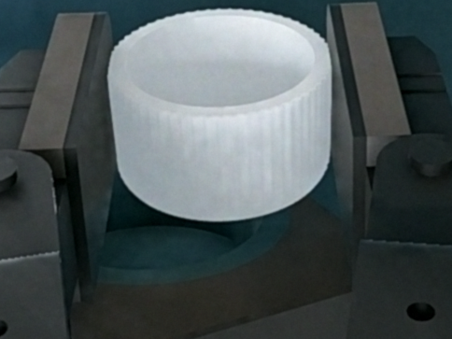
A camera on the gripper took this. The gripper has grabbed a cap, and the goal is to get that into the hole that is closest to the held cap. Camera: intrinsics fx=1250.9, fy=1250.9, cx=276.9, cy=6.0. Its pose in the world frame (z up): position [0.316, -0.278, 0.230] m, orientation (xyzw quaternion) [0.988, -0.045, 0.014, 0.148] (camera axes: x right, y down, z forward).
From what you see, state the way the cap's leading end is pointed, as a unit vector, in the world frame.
[-0.06, -0.98, -0.16]
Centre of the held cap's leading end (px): x=224, y=163
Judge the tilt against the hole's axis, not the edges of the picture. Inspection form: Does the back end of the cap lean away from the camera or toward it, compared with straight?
The back end leans 9° toward the camera.
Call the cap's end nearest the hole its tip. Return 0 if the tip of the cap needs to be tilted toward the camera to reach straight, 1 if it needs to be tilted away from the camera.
0
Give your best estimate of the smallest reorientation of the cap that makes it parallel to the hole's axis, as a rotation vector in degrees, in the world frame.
[-9, 1, -2]
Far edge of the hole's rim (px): x=152, y=167
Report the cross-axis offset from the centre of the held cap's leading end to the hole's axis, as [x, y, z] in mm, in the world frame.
[-11.1, 1.0, -2.9]
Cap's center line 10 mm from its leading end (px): x=221, y=104
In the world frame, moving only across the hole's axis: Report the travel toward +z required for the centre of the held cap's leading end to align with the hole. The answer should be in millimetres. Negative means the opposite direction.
-3
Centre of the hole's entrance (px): x=150, y=214
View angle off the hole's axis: 64°
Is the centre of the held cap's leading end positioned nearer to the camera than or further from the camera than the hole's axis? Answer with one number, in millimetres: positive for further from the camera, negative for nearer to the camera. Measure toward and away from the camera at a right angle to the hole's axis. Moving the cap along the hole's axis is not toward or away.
-3
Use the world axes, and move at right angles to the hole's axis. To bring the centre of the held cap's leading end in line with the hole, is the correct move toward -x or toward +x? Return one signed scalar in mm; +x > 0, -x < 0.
-11
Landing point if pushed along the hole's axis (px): x=224, y=221
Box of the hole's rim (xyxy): [35, 167, 262, 269]
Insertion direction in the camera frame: [-0.01, 0.96, 0.29]
